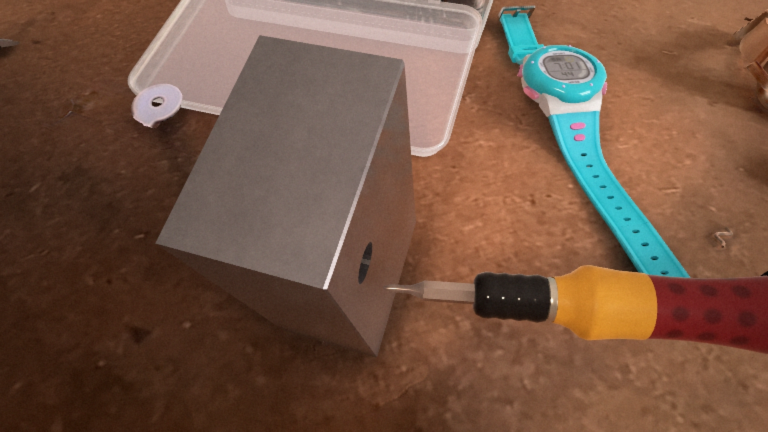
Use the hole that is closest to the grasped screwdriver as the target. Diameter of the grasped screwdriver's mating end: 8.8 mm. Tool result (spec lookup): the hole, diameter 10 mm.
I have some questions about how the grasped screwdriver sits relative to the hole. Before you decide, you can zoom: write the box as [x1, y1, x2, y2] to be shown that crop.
[320, 140, 540, 360]
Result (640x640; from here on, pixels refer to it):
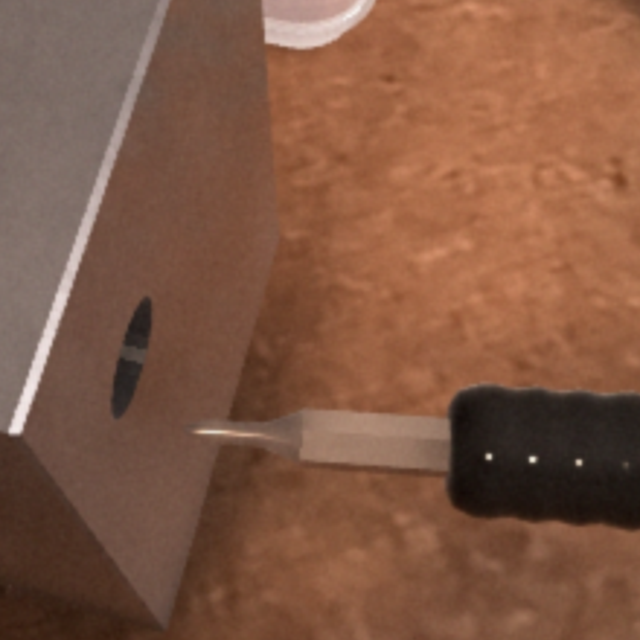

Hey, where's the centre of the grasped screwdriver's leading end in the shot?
(183, 429)

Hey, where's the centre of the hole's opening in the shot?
(132, 357)

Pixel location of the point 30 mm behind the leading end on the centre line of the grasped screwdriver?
(586, 458)

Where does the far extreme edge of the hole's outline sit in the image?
(144, 362)

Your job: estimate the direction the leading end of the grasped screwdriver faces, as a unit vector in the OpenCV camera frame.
[-0.99, -0.05, 0.10]

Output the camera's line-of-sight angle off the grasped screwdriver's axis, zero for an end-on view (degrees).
84°

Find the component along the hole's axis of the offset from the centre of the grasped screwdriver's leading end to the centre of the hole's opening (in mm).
6 mm

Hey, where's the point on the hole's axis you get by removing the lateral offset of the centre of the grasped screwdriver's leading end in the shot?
(200, 375)

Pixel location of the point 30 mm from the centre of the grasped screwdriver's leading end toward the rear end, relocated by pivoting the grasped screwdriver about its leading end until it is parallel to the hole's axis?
(580, 535)

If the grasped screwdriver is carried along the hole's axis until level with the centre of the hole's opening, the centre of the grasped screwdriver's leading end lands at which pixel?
(114, 411)

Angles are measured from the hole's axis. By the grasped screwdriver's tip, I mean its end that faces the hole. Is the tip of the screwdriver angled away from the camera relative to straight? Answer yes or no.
no

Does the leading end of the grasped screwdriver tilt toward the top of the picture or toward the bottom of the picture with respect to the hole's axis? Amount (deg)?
Down, 11°

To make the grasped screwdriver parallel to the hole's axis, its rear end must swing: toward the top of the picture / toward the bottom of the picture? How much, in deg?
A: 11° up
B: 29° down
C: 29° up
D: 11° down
D

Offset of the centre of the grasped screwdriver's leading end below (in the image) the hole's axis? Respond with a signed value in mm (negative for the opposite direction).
4

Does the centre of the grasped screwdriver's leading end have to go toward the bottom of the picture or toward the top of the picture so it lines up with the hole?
Up

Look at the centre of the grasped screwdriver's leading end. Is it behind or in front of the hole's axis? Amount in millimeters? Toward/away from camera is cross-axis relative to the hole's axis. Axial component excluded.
In front, 2 mm
